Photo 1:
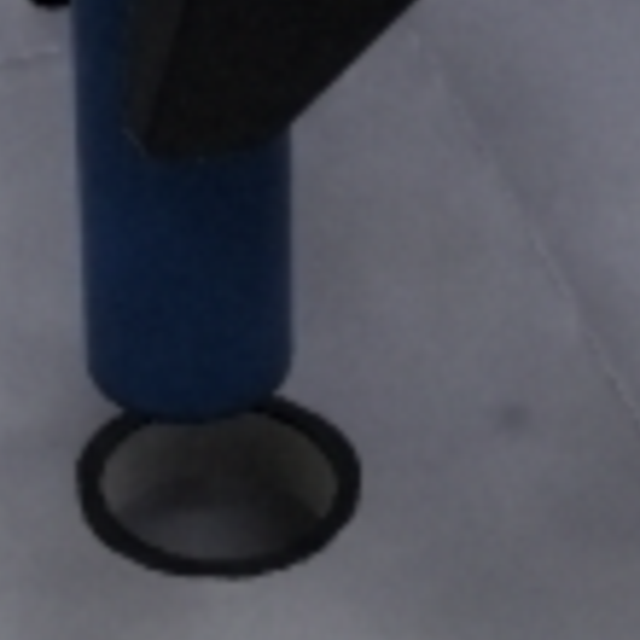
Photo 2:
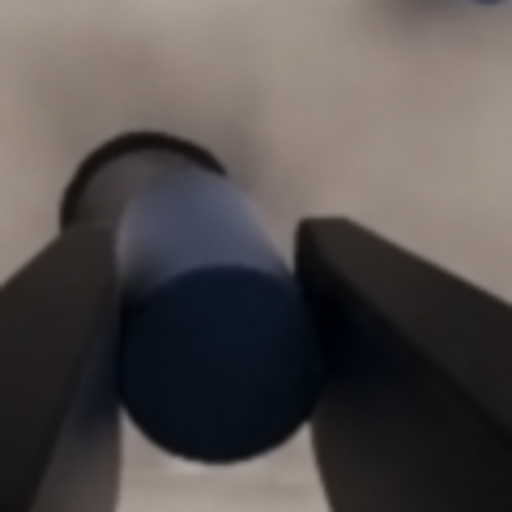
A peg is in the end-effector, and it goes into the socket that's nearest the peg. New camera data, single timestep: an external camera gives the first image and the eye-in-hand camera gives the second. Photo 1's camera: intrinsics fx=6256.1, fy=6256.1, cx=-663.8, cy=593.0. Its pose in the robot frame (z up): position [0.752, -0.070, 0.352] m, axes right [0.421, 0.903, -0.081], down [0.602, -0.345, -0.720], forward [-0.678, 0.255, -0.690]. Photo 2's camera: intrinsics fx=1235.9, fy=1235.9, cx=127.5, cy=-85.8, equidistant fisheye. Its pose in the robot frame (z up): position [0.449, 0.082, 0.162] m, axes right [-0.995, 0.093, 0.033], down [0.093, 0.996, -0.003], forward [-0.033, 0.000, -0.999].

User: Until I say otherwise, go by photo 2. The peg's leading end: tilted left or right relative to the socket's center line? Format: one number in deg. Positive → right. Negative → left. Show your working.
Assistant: Leading end at (189, 237)
30 mm back along its center line: (206, 305)
If it were straight, that would be at (216, 321)
The difference has a component of 10.2 px left
At about 11.18 px/mm, that's 10.2 / 11.18 = 0.9 mm
Its tail end leans asin(0.9 / 30) = 2° that way, so its leading end points right
Answer: 2

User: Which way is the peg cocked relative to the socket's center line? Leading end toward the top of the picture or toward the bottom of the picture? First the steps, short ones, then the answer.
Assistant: Leading end at (189, 237)
30 mm back along its center line: (206, 305)
If it were straight, that would be at (216, 321)
The difference has a component of 15.6 px toward the top of the picture
At about 10.49 px/mm, that's 15.6 / 10.49 = 1.5 mm
Its tail end leans asin(1.5 / 30) = 3° that way, so its leading end points toward the bottom of the picture
Answer: down

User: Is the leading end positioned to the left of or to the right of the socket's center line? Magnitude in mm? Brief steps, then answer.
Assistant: Leading end at (189, 237), socket at (151, 222)
Gap along the axis ≈ 10.2 mm
Pushed straight in, it lands at (182, 215)
Its miss has a component of 31.4 px right
Scale that way ≈ 8.27 px/mm
Offset = 31.4 / 8.27 = 3.8 mm
Answer: right, 3.8 mm

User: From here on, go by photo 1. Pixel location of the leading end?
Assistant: (189, 355)

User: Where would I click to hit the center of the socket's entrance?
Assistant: (218, 480)

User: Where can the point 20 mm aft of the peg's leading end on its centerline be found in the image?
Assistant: (184, 165)

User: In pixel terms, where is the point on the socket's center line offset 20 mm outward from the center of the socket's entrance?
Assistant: (222, 287)

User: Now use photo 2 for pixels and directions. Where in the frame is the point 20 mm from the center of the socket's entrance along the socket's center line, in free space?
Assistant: (160, 268)

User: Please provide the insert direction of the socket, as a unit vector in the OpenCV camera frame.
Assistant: [-0.03, 0.00, 1.00]

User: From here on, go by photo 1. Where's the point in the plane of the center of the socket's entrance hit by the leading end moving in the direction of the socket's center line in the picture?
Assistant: (187, 453)

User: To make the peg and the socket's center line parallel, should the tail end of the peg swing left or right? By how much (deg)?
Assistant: right, 2°
